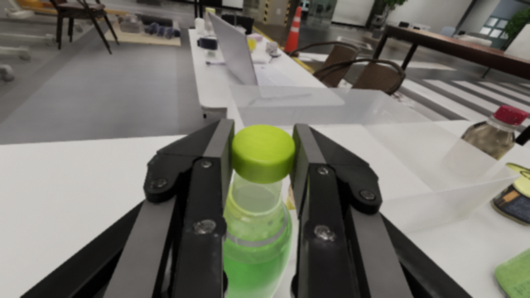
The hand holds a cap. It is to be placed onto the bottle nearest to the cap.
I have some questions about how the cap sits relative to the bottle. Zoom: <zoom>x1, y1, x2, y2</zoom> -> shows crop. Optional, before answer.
<zoom>210, 120, 310, 220</zoom>
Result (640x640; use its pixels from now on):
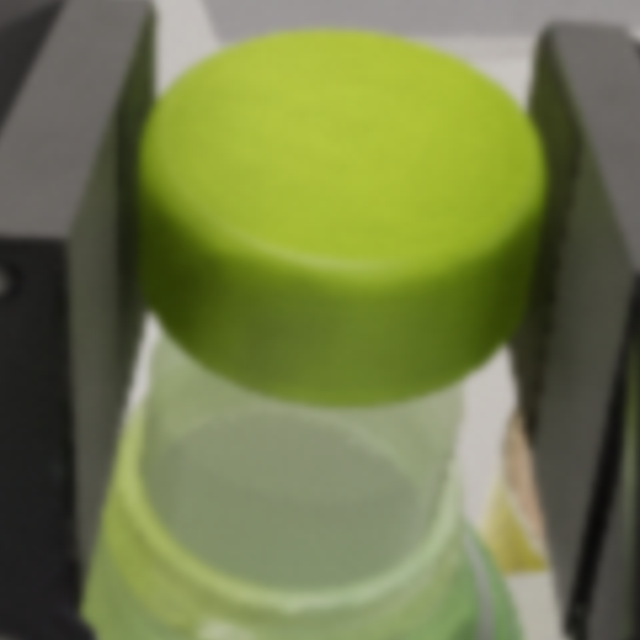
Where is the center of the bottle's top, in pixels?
(308, 377)
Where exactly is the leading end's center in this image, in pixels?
(334, 259)
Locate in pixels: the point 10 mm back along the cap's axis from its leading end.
(344, 159)
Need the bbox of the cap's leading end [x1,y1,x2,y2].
[137, 139, 529, 408]
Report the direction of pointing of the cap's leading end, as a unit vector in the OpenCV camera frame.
[-0.07, 0.76, 0.64]
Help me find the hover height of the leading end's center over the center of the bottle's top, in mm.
11.2 mm
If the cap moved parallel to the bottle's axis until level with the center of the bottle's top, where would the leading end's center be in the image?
(315, 361)
